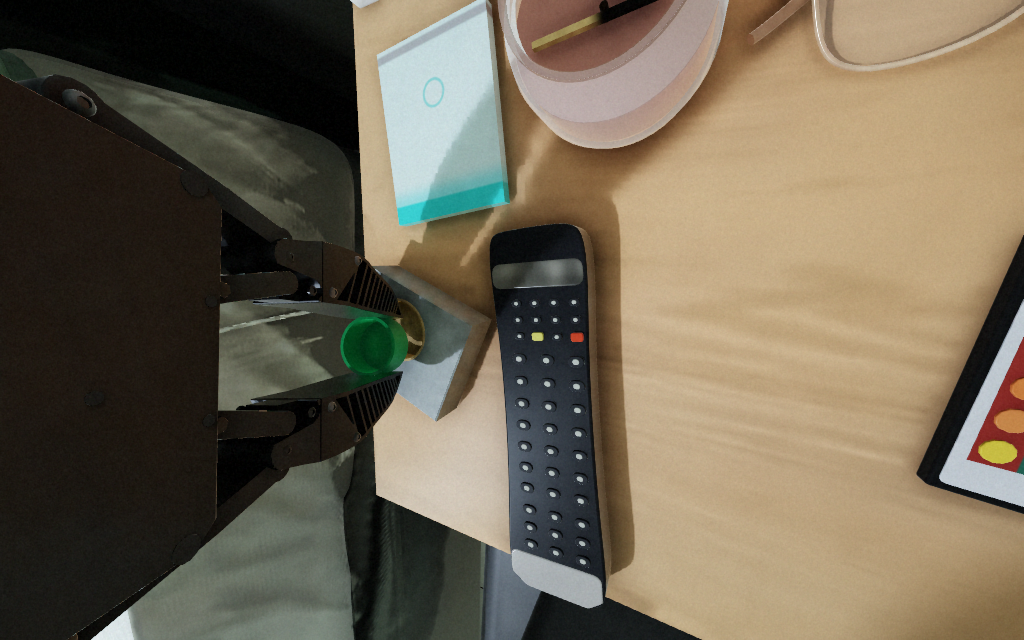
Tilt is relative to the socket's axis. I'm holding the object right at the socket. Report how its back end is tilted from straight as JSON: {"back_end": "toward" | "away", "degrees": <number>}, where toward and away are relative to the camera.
{"back_end": "toward", "degrees": 17}
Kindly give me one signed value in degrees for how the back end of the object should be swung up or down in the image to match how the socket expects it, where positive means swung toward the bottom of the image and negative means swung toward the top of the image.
+8°
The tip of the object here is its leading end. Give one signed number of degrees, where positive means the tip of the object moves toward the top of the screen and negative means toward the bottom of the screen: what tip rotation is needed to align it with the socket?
8
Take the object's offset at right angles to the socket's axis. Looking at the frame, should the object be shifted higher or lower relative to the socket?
Higher
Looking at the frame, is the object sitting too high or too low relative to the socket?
Too low
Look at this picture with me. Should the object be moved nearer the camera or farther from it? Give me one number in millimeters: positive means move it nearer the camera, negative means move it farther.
+8.5 mm
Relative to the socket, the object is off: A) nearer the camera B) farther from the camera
B
